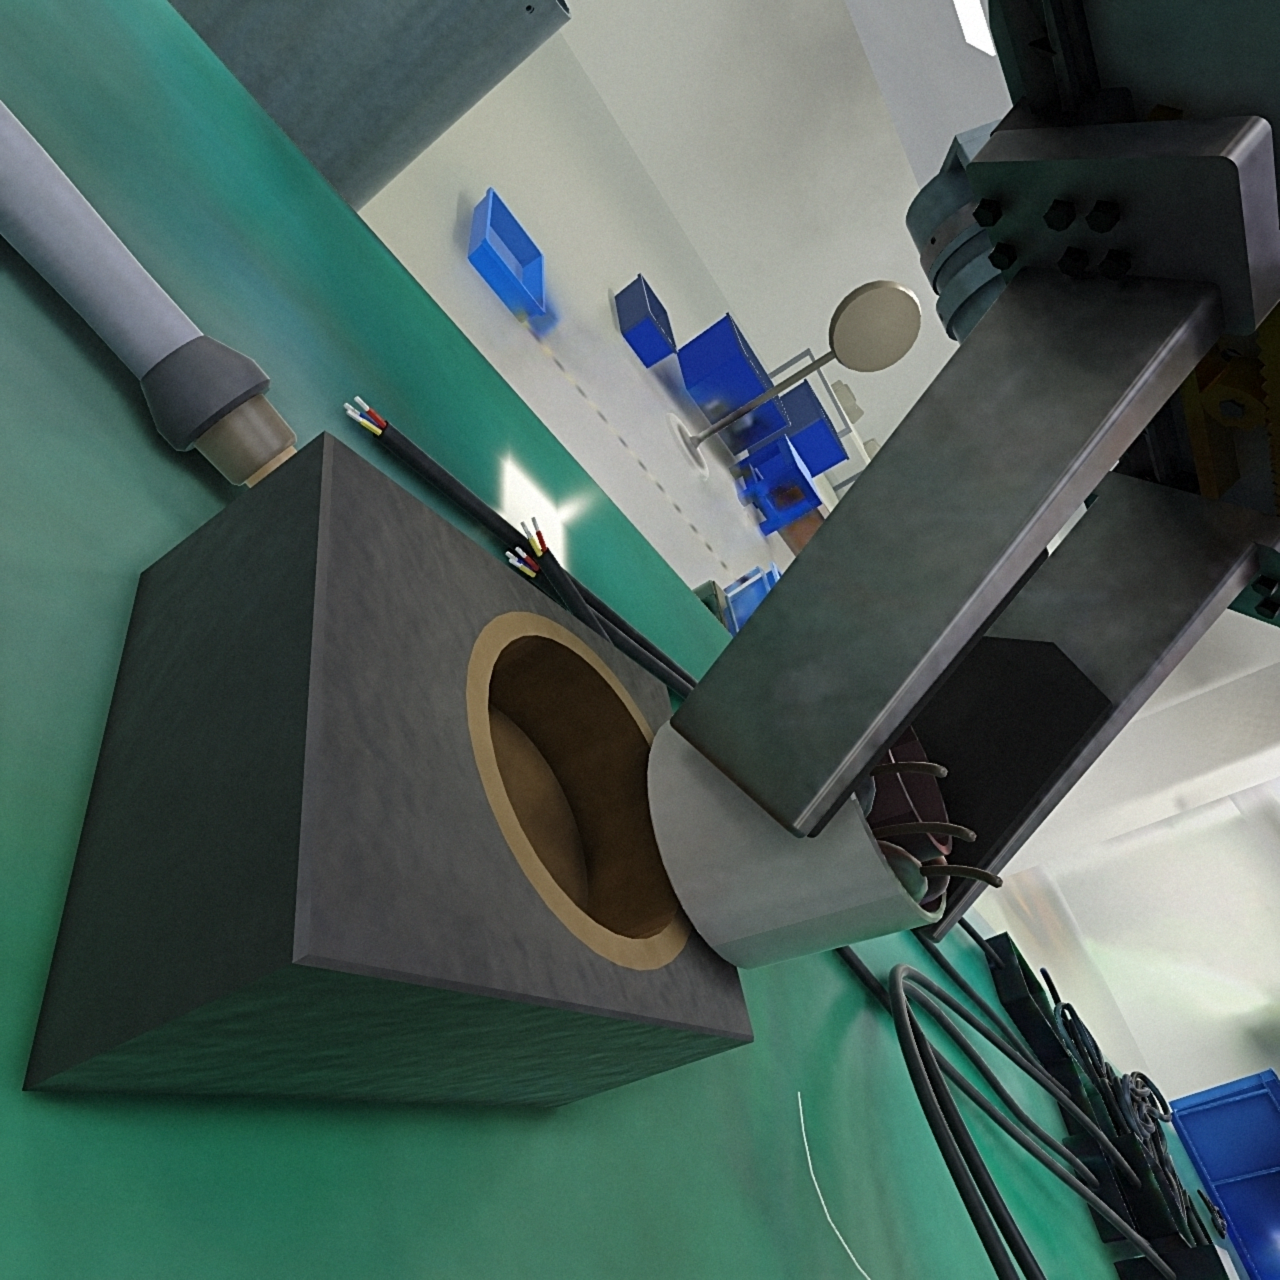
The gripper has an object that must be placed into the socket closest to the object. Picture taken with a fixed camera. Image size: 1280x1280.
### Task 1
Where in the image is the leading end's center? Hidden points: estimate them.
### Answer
(717, 837)
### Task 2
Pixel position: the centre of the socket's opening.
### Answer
(595, 777)
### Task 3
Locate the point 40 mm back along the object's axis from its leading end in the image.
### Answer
(933, 763)
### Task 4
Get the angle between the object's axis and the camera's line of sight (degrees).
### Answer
65°
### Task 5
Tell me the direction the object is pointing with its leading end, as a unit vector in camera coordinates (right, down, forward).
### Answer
[-0.82, 0.39, 0.42]
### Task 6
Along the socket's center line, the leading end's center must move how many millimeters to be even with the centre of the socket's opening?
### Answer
4 mm
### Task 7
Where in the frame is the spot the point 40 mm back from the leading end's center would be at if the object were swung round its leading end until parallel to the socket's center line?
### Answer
(927, 745)
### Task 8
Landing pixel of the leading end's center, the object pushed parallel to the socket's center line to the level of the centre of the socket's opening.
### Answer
(699, 845)
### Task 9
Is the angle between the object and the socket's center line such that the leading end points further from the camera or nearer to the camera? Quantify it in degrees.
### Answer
further, 4°
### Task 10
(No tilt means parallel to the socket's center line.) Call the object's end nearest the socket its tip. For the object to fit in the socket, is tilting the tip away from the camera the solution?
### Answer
No
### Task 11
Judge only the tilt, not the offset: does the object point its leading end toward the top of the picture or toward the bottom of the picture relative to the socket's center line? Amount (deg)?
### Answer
up, 4°
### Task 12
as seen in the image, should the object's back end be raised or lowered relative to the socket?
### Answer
it should be raised.
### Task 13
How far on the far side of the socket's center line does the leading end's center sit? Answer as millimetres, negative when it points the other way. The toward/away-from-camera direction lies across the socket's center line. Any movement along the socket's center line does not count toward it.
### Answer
+27
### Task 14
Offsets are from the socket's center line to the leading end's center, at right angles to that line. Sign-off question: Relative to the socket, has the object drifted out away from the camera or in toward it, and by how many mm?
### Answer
Out away from the camera, 27 mm
